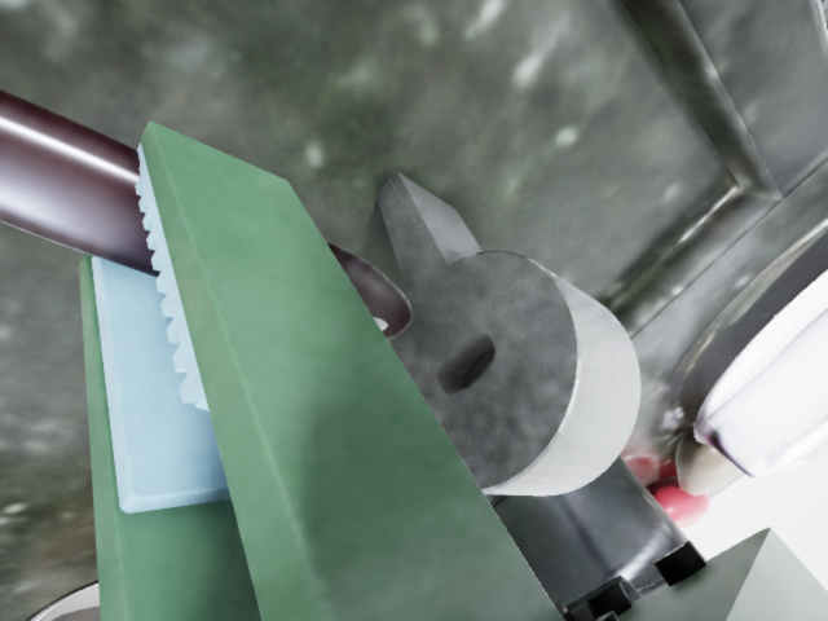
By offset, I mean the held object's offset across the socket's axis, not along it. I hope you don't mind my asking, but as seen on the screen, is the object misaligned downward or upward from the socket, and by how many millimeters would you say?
Upward, 4.3 mm
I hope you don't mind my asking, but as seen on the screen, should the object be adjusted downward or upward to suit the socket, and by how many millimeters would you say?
Downward, 4.3 mm
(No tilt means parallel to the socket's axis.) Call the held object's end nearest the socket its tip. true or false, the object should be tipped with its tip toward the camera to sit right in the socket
false
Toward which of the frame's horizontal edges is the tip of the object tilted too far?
Toward the bottom edge
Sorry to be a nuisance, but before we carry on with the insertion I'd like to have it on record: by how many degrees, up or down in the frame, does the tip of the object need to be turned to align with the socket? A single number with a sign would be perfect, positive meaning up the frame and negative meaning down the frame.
+2°
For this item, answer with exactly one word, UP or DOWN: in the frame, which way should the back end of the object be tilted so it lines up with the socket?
DOWN
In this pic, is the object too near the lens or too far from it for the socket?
Too far
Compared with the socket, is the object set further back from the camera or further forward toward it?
Further back
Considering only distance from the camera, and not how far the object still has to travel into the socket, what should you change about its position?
Move it closer to the camera
